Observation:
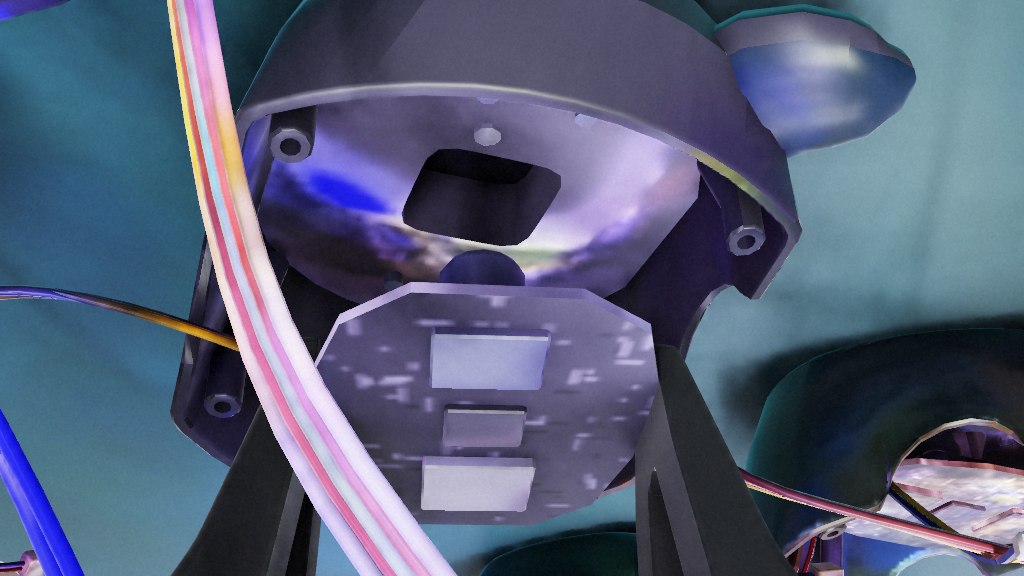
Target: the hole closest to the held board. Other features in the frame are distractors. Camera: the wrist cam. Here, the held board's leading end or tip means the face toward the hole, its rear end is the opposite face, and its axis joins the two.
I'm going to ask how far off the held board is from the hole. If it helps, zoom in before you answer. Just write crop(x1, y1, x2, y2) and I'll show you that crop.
crop(180, 0, 710, 530)
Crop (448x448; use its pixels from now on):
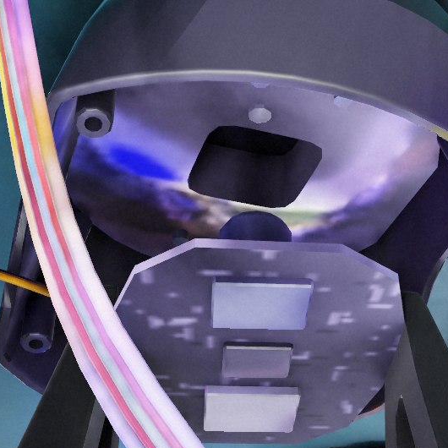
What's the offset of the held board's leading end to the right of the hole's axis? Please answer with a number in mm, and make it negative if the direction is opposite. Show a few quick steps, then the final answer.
Leading end at (255, 228), hole at (253, 169)
Gap along the axis ≈ 16.0 mm
Pushed straight in, it lands at (254, 151)
Its miss has a component of 1.0 px to the right
Scale that way ≈ 5.67 px/mm
Offset = 1.0 / 5.67 = 0.2 mm
Answer: 0.2
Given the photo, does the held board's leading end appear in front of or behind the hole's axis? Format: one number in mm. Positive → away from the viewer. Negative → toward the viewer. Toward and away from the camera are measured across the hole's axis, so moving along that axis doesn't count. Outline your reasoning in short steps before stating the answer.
Leading end at (255, 228), hole at (253, 169)
Gap along the axis ≈ 16.0 mm
Pushed straight in, it lands at (254, 151)
Its miss has a component of 17.2 px toward the viewer
Scale that way ≈ 3.5 px/mm
Offset = 17.2 / 3.5 = 4.9 mm
Answer: -4.9
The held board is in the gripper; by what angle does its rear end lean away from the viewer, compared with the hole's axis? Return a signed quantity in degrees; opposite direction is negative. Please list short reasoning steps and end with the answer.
If it were straight, the held board would be seen about 56° from end-on
It's seen about 56° from end-on
Its rear end leans 56 - 56 = 0°
Answer: 0
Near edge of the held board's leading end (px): (255, 207)
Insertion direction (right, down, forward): [-0.02, -0.84, 0.55]
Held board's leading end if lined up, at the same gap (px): (254, 244)
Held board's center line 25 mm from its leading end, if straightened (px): (256, 365)
